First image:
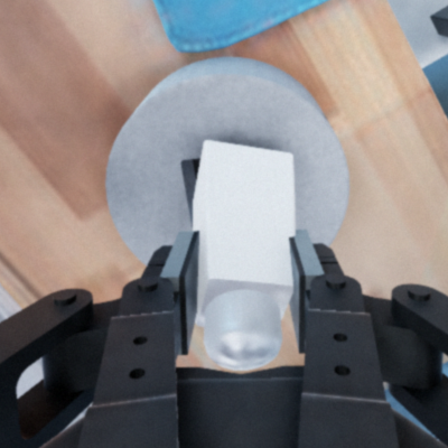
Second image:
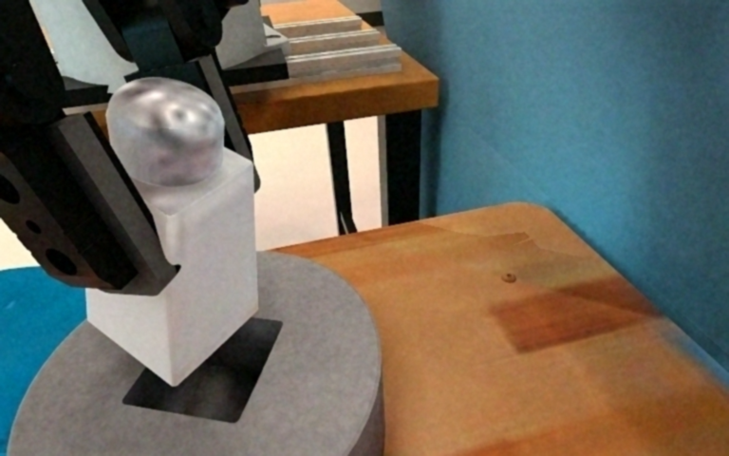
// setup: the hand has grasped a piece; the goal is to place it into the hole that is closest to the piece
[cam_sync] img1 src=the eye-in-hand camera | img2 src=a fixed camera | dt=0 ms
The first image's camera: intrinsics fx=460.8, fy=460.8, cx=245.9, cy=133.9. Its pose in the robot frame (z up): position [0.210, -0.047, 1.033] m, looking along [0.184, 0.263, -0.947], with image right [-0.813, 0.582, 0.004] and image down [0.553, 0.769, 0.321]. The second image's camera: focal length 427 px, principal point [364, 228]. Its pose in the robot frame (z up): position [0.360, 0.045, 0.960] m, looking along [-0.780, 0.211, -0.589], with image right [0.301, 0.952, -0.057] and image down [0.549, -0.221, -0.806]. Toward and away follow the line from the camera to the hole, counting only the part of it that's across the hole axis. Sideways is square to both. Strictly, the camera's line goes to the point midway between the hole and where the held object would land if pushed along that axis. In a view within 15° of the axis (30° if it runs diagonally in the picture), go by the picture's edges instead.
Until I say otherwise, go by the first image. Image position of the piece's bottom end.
[240, 178]
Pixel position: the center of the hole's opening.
[227, 194]
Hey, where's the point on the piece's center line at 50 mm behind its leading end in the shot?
[241, 287]
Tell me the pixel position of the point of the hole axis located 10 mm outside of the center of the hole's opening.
[227, 205]
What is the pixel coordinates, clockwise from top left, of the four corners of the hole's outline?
[180, 160], [264, 151], [273, 226], [193, 234]
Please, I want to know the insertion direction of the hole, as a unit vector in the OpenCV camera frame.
[0.00, -0.32, 0.95]
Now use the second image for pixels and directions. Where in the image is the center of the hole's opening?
[208, 359]
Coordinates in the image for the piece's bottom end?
[178, 314]
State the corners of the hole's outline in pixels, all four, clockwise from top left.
[186, 309], [284, 321], [237, 424], [119, 403]
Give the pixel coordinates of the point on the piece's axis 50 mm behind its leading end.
[170, 185]
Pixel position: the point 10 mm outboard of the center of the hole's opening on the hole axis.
[199, 337]
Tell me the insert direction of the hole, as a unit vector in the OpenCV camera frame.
[0.06, 0.81, 0.59]
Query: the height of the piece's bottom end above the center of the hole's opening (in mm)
10.0 mm
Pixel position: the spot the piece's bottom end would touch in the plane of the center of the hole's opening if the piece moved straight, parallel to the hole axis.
[188, 336]
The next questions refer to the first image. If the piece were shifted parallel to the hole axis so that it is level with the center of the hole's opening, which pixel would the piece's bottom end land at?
[241, 168]
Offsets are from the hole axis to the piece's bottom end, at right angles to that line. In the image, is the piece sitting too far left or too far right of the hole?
Right
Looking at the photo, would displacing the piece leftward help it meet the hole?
Yes
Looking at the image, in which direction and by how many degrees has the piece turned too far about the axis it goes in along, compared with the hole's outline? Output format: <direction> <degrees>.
clockwise 18
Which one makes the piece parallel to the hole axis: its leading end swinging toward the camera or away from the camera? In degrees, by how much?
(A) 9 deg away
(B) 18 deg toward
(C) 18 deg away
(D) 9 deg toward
C
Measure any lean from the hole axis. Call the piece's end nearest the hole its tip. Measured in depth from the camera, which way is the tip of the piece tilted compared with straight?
Toward the camera
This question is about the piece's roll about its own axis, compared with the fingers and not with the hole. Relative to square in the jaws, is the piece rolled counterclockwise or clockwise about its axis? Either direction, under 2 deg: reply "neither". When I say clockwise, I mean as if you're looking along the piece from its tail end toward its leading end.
clockwise
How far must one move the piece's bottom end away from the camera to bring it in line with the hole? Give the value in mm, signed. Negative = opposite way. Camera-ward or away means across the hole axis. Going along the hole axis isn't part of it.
12.0
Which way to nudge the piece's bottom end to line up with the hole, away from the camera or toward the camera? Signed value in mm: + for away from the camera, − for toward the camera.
12.0
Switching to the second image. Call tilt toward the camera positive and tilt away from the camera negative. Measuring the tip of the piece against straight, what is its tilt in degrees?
-14°
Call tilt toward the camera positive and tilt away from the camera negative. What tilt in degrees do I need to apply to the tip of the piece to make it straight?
+14°
